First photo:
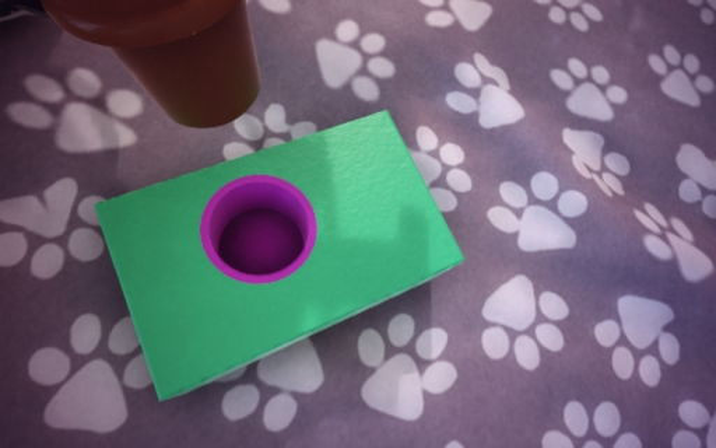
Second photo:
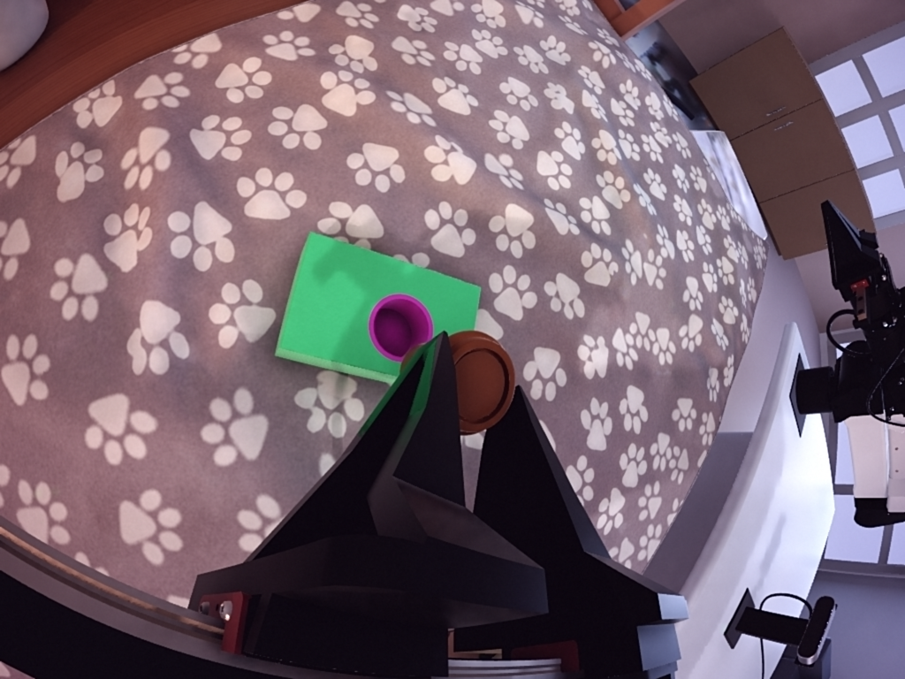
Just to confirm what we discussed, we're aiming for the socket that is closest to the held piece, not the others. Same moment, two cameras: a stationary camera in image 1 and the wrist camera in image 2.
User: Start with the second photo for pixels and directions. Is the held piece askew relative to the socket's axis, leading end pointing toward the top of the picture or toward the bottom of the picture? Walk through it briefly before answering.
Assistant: Leading end at (424, 371)
30 mm back along its center line: (475, 385)
If it were straight, that would be at (467, 364)
The difference has a component of 23.2 px toward the bottom of the picture
At about 3.56 px/mm, that's 23.2 / 3.56 = 6.5 mm
Its back end leans asin(6.5 / 30) = 13° that way, so its leading end points toward the top of the picture
So: Up
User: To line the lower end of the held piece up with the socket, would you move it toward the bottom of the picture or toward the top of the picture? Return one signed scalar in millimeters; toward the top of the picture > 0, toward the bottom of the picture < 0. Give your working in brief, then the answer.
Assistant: Leading end at (424, 371), socket at (401, 327)
Gap along the axis ≈ 30.1 mm
Pushed straight in, it lands at (394, 376)
Its miss has a component of 44.5 px toward the bottom of the picture
Scale that way ≈ 2.45 px/mm
Offset = 44.5 / 2.45 = 18.2 mm
So: 18.2
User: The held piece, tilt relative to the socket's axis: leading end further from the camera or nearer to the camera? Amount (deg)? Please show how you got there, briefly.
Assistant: Leading end at (424, 371)
30 mm back along its center line: (475, 385)
If it were straight, that would be at (467, 364)
The difference has a component of 3.1 px further from the camera
At about 3.13 px/mm, that's 3.1 / 3.13 = 1.0 mm
Its back end leans asin(1.0 / 30) = 2° that way, so its leading end points nearer to the camera
So: Nearer, 2 degrees
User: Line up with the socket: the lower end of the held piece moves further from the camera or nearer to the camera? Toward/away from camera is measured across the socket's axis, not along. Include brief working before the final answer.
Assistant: The second photo: leading end at (424, 371), socket at (401, 327)
The first photo: leading end at (211, 90), socket at (259, 227)
Let g be the gap along the axis, d the offset away from the second photo's camera, and s the offset downward in the second photo
s ≈ 18.2 mm
In the second photo it looks 0.5 mm out along the axis: 0.38 g + 0.92 d - 0.12 s = 0.5
In the first photo it looks 27.6 mm out along the axis: 0.3 g - 0.69 d + 0.66 s = 27.6
Solving: g = 30.1 mm, d = -9.5 mm
So: Further
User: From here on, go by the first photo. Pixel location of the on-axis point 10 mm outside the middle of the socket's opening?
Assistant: (258, 214)
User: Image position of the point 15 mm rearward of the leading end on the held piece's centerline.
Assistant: (182, 29)
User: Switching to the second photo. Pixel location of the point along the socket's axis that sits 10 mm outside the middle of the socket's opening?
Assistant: (410, 323)
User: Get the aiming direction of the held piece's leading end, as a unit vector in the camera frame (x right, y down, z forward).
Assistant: [-0.54, -0.06, 0.84]
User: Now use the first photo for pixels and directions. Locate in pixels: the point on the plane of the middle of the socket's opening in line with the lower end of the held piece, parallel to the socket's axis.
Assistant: (227, 158)
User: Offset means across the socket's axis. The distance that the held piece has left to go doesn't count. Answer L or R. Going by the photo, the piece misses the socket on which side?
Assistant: L
